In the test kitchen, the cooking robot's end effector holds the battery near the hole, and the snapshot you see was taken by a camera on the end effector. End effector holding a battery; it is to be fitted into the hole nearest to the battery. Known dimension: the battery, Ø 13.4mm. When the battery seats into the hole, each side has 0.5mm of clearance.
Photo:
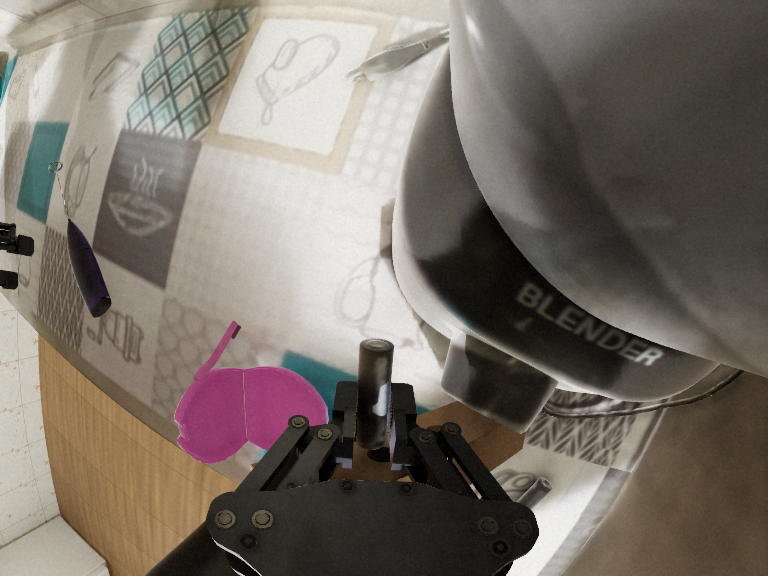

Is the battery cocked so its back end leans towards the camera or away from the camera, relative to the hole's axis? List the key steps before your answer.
Leading end at [369, 443]
30 mm back along its center line: [374, 384]
If it were straight, that would be at [373, 379]
The difference has a component of 3.9 px towards the camera
At about 0.79 px/mm, that's 3.9 / 0.79 = 4.9 mm
Its back end leans asin(4.9 / 30) = 9° that way, so its leading end points away from the camera
So: Towards
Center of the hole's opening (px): [382, 454]
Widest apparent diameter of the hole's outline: 32 px
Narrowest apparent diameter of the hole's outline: 15 px
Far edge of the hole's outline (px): [383, 446]
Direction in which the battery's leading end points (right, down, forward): [-0.07, 0.97, 0.24]
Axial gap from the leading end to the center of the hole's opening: 6.6 mm
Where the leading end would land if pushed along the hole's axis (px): [369, 455]
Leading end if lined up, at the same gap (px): [383, 441]
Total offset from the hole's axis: 6.5 mm
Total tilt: 9°
